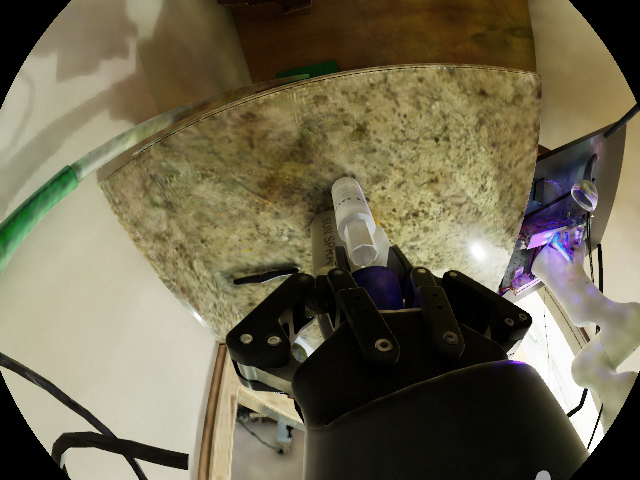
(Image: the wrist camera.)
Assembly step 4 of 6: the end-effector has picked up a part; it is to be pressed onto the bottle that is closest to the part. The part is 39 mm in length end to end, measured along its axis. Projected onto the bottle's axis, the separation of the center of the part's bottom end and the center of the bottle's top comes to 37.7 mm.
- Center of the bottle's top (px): (363, 255)
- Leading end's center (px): (371, 282)
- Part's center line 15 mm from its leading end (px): (374, 302)
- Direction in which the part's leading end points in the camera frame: [0.02, -0.68, 0.73]
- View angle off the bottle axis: 43 degrees
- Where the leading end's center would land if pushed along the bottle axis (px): (362, 246)
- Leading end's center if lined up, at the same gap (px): (373, 292)
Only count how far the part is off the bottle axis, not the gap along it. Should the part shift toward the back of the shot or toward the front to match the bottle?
Toward the back
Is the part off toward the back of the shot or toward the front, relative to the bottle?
Toward the front
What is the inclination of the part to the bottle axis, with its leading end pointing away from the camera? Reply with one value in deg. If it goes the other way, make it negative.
-4
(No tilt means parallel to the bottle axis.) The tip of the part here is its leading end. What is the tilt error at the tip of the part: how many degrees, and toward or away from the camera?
4° toward the camera
